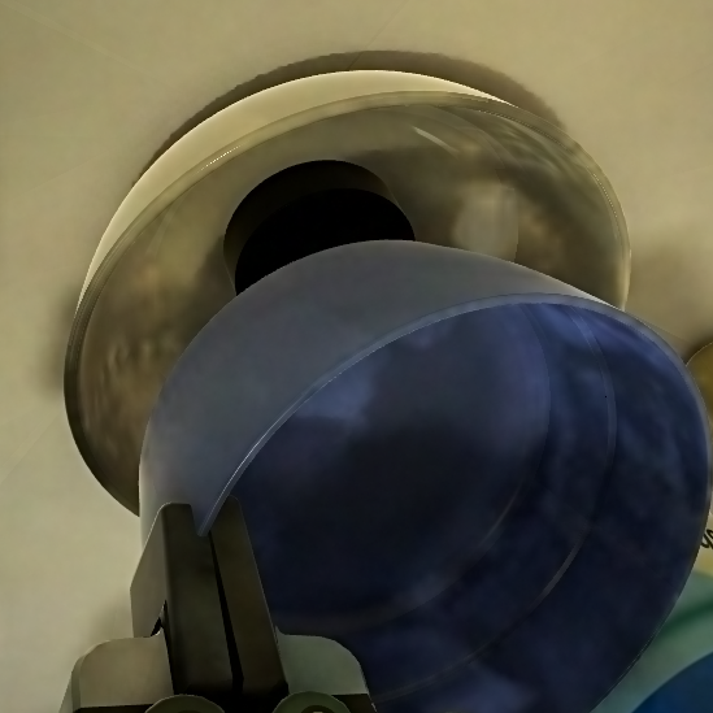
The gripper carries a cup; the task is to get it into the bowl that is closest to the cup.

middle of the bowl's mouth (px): (371, 364)
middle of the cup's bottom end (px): (358, 448)
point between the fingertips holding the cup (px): (179, 526)
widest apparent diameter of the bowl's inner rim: 570 px
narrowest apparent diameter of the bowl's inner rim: 401 px
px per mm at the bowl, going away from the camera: 2.8
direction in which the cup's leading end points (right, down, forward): [-0.44, -0.41, 0.80]
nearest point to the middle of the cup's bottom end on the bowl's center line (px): (411, 446)
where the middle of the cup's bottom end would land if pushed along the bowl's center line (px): (321, 363)
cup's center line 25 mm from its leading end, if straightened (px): (397, 537)

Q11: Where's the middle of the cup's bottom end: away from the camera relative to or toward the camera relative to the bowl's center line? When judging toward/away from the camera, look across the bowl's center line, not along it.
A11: toward

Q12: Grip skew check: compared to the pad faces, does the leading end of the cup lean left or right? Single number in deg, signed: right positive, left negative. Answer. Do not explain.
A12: -3

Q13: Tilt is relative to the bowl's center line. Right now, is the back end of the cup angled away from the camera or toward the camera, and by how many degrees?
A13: Toward the camera, 15 degrees

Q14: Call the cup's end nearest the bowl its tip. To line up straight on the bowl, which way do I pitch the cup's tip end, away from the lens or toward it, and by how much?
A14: Toward the lens, 15°

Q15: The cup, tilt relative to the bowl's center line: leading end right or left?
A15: left

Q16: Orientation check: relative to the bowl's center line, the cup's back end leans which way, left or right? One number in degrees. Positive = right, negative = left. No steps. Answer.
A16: +11
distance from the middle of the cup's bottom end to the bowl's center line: 13.0 mm
